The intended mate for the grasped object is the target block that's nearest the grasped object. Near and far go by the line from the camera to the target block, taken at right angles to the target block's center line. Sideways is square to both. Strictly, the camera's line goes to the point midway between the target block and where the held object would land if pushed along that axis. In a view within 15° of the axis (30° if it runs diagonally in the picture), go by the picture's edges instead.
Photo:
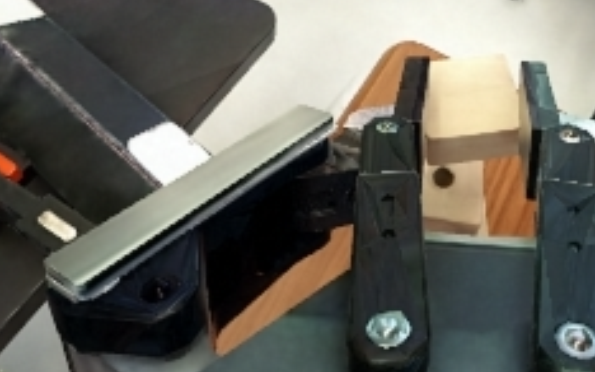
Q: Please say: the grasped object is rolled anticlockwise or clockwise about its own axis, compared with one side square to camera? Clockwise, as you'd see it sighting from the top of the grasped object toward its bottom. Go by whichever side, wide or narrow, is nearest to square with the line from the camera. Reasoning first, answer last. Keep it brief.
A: Across its bottom, its midline runs from (419, 128) to (512, 116)
Square to the camera, that would run from (418, 118) to (513, 125)
So it's rolled about 14° anticlockwise
Answer: Anticlockwise
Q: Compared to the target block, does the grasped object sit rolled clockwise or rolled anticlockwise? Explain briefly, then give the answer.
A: Across its bottom, its midline runs from (419, 128) to (512, 116)
Matched to the target block, that would run from (418, 119) to (513, 124)
So it's rolled about 12° anticlockwise
Answer: Anticlockwise
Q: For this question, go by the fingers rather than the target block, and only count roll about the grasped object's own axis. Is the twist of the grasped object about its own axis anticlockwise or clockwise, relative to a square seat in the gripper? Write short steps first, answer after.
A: Across its bottom, its midline runs from (419, 128) to (512, 116)
Square in the fingers, that would run from (418, 119) to (513, 124)
So it's rolled about 12° anticlockwise
Answer: Anticlockwise
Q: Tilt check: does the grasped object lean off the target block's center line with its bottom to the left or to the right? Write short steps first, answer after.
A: Bottom at (466, 122)
10 mm back along its center line: (467, 102)
If it were straight, that would be at (473, 104)
The difference has a component of 6.6 px to the left
At about 3.33 px/mm, that's 6.6 / 3.33 = 2.0 mm
Its top leans asin(2.0 / 10) = 12° that way, so its bottom points to the right
Answer: Right
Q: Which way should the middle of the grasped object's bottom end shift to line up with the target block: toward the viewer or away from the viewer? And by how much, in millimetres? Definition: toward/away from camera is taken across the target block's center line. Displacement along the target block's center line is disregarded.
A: 1.5 mm toward
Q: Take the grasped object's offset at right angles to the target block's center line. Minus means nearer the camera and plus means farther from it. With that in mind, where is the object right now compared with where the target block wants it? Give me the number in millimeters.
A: +1.5 mm
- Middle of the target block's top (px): (443, 177)
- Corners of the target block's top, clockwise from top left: (406, 133), (484, 145), (483, 225), (397, 212)
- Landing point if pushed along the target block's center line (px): (444, 173)
